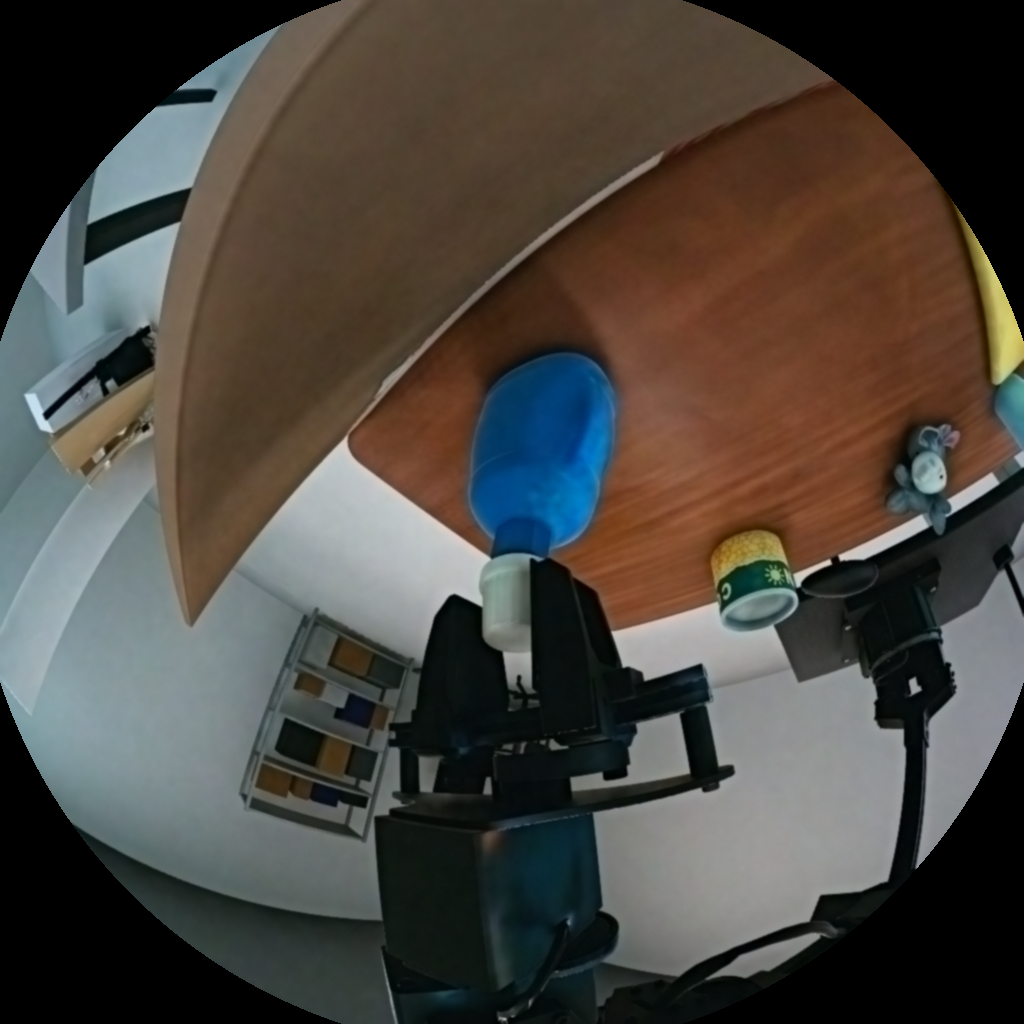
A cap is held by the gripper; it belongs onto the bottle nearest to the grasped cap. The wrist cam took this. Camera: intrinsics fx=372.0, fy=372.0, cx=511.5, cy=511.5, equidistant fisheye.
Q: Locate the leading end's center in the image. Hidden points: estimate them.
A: (518, 576)

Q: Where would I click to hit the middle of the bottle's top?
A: (519, 565)

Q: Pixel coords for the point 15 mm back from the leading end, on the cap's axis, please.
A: (517, 615)

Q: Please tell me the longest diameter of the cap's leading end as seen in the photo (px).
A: 78

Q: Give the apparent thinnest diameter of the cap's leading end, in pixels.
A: 46

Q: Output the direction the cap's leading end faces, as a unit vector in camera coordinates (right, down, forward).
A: [0.03, -0.68, 0.73]

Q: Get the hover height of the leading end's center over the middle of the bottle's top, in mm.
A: 4

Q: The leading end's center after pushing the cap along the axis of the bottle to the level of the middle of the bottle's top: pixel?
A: (520, 566)

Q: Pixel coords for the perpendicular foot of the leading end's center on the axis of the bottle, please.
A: (517, 576)

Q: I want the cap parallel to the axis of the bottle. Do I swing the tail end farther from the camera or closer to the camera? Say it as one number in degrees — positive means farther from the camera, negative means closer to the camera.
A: +6.0

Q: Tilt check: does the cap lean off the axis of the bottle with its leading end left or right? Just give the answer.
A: left

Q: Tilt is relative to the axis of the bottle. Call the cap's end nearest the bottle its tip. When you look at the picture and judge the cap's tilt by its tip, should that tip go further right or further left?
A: The tip should go further right.

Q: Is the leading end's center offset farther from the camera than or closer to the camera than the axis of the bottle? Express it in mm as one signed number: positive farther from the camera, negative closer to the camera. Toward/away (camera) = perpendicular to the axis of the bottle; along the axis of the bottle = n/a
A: 0

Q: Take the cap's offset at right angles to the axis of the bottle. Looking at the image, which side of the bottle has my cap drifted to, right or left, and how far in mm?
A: Right, 1 mm

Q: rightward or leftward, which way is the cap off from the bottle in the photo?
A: rightward

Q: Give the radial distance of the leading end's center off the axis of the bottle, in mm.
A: 1
